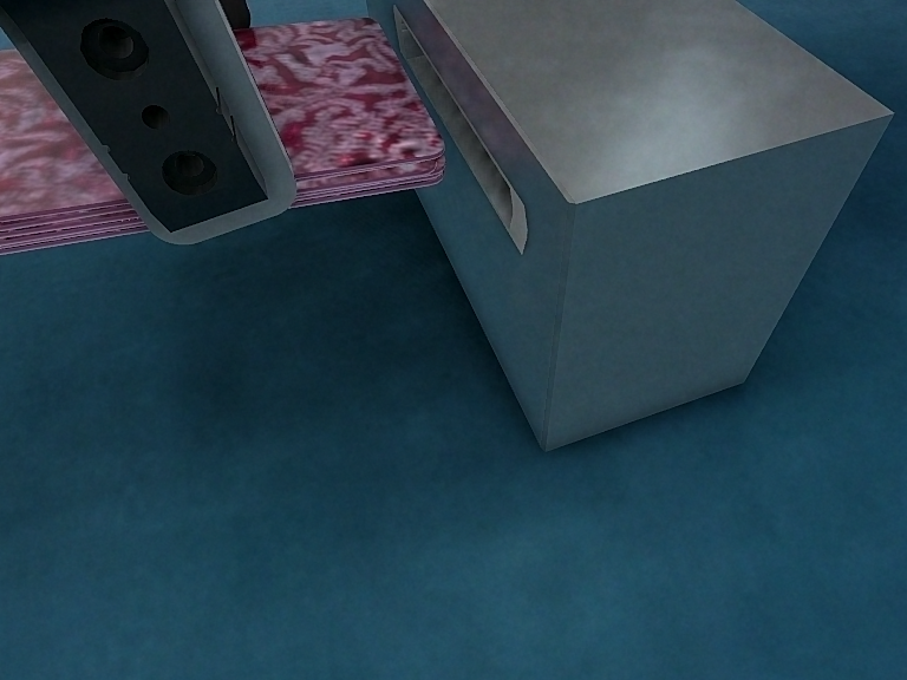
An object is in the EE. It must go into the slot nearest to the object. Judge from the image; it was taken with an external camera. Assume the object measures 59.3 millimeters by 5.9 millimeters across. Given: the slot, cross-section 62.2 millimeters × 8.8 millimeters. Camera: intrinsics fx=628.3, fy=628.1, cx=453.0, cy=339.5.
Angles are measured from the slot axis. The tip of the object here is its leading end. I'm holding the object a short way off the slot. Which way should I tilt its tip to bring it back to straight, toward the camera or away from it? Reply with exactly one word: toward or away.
toward

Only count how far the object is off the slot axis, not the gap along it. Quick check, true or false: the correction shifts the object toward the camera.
True

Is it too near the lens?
No

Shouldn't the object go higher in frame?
No

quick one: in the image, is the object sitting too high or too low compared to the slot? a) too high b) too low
a

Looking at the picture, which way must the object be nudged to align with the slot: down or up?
Down

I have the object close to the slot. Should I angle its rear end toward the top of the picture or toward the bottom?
Bottom

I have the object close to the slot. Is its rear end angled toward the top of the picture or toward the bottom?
Top

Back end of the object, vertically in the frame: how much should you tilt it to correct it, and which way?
6°, down
